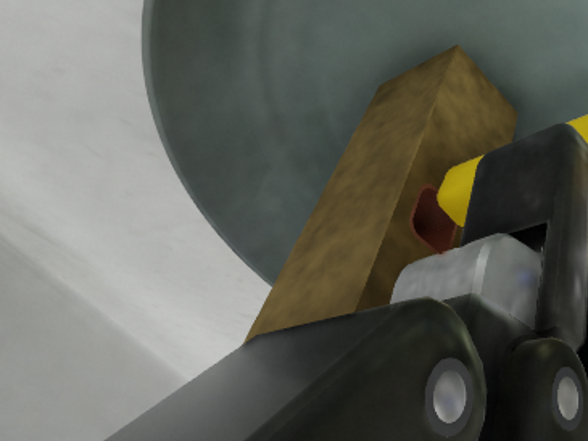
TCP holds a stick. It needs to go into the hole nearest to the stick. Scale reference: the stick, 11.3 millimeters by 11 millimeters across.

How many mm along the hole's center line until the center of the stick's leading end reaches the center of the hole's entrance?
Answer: 2.8 mm
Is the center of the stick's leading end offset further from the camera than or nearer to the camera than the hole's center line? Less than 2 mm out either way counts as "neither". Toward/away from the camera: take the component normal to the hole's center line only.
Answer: further
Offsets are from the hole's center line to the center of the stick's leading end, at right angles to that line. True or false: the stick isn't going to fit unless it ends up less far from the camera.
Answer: True
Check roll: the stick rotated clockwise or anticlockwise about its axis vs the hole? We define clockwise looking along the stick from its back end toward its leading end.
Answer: clockwise
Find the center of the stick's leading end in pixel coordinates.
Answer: [451, 199]
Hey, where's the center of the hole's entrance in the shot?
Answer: [435, 219]
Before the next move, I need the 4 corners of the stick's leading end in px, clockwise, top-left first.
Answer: [445, 167], [472, 197], [458, 232], [429, 202]
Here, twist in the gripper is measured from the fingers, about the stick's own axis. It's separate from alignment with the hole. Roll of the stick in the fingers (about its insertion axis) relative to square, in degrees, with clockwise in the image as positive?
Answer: 8°
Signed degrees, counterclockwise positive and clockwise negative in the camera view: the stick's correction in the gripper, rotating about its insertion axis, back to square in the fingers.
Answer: 8°
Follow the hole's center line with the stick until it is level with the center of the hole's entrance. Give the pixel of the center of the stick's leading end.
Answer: [442, 202]
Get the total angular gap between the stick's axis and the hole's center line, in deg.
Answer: 1 degree
